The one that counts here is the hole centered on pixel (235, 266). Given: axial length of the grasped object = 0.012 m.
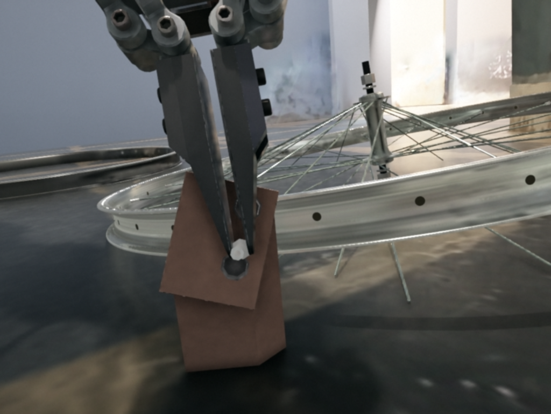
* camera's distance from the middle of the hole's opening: 14.9 cm
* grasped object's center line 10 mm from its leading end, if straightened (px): [242, 250]
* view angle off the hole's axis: 6 deg
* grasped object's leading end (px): [241, 248]
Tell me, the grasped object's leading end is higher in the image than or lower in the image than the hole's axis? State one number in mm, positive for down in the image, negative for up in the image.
-7.6
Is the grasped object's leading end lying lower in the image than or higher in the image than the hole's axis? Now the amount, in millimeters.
higher, 7.6 mm
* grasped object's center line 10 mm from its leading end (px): [238, 252]
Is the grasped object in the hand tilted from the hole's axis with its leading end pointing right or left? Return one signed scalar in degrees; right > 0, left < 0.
7
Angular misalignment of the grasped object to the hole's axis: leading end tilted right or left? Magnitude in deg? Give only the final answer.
right, 7 deg
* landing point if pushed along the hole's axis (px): [241, 244]
